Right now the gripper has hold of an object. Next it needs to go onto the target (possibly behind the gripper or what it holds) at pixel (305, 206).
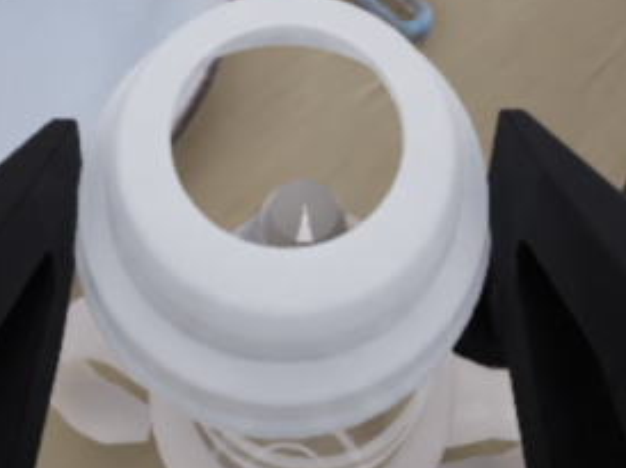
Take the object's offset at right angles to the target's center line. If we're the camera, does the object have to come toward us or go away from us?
away from us
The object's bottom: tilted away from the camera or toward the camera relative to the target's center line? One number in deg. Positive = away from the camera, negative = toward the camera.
9.2
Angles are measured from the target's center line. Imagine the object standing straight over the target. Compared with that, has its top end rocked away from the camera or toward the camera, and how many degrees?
Toward the camera, 9.2 degrees.
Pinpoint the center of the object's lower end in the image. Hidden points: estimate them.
(284, 206)
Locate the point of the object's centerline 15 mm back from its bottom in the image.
(286, 159)
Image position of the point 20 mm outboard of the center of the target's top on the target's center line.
(314, 125)
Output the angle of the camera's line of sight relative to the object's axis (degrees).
19.6°
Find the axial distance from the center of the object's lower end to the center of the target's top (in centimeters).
1.04 cm
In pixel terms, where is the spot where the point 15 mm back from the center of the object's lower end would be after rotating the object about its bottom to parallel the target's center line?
(289, 140)
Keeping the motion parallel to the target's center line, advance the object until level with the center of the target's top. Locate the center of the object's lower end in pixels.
(281, 245)
